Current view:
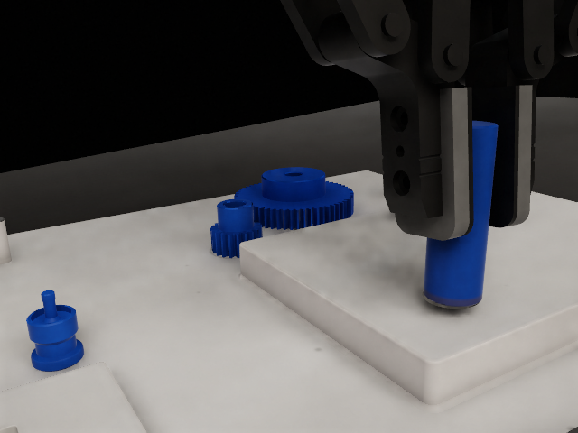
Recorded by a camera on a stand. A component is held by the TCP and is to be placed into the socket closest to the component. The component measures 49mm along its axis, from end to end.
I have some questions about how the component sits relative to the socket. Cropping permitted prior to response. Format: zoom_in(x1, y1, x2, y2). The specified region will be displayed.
zoom_in(350, 230, 490, 370)
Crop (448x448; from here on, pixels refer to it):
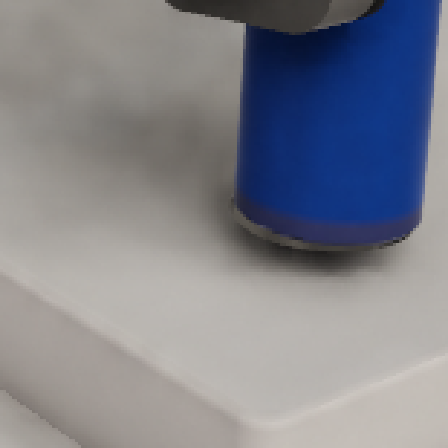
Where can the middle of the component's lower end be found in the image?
(326, 211)
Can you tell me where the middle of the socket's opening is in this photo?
(322, 210)
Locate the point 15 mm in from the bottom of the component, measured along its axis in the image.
(338, 50)
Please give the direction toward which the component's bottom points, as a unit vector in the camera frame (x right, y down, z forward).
[0.00, 0.97, 0.26]
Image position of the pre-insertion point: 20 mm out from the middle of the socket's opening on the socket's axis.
(333, 9)
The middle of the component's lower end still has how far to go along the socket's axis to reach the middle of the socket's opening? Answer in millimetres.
4.1 mm
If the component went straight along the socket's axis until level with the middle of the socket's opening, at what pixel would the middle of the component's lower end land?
(324, 253)
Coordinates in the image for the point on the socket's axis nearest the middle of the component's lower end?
(324, 170)
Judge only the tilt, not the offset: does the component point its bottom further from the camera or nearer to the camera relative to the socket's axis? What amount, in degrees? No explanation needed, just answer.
nearer, 3°
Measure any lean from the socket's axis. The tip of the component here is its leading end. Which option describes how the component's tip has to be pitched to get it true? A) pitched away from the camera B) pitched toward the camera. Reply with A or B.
A
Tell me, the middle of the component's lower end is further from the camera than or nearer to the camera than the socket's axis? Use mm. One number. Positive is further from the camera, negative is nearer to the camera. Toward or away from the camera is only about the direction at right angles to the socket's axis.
-9.1
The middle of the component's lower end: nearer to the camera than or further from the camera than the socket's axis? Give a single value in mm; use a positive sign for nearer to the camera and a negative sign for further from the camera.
9.1
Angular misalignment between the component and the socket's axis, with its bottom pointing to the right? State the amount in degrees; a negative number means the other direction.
-1
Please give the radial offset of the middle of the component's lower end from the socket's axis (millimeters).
9.1 mm
